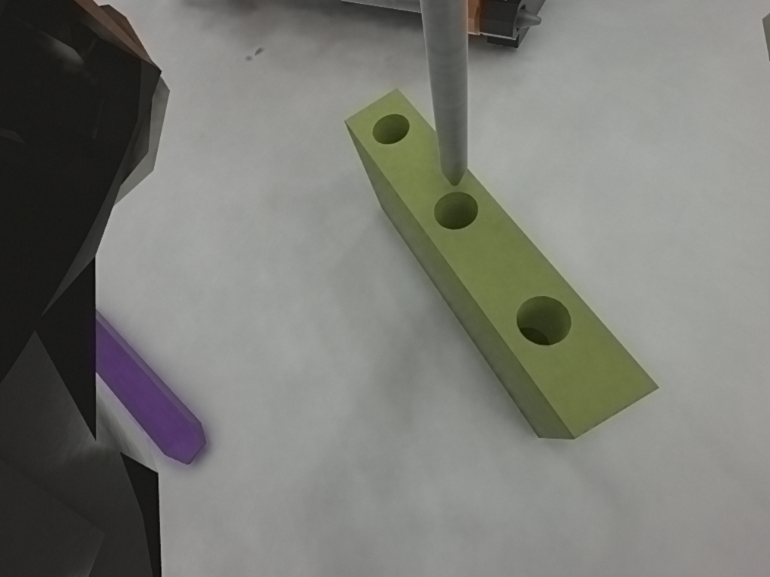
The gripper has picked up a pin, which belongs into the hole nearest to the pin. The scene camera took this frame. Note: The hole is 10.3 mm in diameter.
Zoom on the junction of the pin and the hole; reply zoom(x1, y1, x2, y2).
zoom(360, 80, 550, 270)
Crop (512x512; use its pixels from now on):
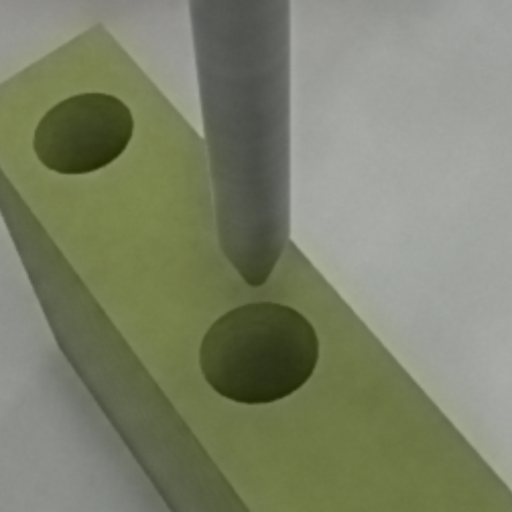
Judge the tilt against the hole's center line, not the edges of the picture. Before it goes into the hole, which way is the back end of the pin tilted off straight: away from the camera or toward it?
The back end is tilted 5.3° toward the camera.
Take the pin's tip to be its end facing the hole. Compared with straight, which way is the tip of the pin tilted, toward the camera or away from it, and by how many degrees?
Away from the camera, 5.3°
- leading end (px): [256, 277]
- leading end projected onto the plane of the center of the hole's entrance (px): [257, 288]
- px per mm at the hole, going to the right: 11.7
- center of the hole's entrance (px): [258, 352]
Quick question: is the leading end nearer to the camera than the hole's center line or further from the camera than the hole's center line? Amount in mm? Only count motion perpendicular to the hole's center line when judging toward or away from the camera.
further, 6.7 mm
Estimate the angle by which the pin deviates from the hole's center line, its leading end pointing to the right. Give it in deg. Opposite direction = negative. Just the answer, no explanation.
-1.1
